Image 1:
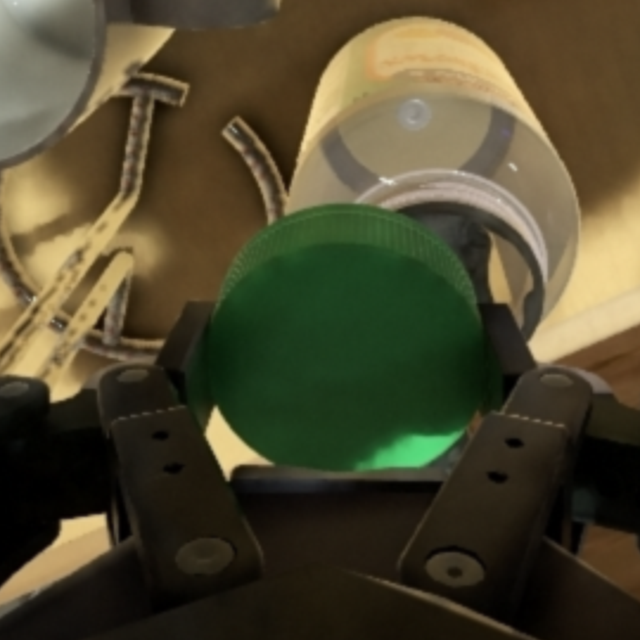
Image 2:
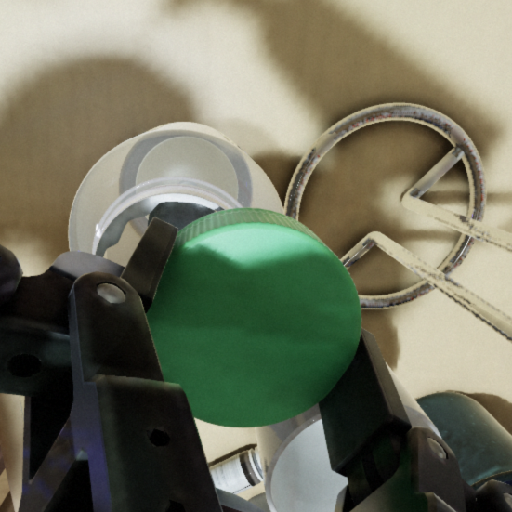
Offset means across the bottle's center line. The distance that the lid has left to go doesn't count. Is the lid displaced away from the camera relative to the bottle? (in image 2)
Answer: Yes
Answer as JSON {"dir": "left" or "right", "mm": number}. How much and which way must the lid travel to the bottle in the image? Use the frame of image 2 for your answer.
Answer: {"dir": "left", "mm": 19.0}
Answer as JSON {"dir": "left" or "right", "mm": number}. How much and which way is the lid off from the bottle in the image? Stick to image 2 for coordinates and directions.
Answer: {"dir": "right", "mm": 19.0}
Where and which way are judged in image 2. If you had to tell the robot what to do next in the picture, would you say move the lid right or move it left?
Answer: I'd say move it left.
